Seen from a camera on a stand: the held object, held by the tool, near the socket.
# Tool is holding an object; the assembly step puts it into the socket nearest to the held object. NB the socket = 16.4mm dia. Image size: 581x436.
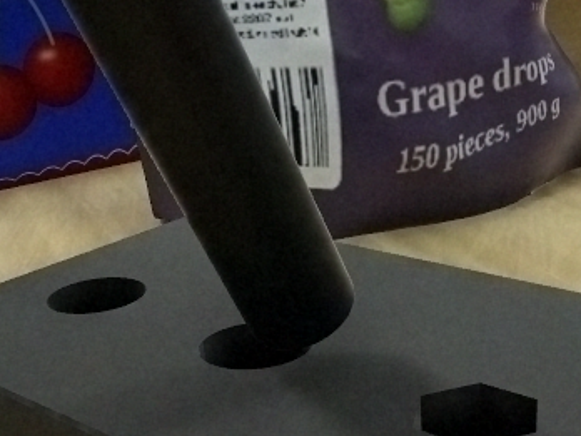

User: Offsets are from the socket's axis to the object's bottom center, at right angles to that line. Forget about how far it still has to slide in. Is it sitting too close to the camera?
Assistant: Yes
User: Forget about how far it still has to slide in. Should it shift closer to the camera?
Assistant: No
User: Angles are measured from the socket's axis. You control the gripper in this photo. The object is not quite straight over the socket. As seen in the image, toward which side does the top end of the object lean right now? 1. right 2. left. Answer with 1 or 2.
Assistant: 2
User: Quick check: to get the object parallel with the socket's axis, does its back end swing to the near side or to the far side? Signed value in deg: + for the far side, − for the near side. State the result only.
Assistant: 20
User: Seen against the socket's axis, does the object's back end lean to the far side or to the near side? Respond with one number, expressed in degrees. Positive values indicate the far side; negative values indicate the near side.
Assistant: -20
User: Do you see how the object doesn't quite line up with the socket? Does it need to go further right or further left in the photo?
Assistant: It needs to go further left.
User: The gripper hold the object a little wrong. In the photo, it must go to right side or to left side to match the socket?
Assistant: Left side
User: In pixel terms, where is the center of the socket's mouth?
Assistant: (255, 344)
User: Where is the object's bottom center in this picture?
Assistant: (303, 310)
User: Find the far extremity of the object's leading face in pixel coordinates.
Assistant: (293, 276)
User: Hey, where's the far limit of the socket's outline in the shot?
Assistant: (255, 322)
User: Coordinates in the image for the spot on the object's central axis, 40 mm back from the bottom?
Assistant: (176, 63)
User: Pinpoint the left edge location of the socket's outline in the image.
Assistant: (197, 349)
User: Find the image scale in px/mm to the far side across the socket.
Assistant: 2.8
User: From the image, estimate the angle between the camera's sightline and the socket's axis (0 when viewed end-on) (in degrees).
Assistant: 66 deg
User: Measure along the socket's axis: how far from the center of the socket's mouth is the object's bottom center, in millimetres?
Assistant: 7.4 mm
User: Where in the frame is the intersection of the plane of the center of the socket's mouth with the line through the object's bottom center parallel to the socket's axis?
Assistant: (307, 361)
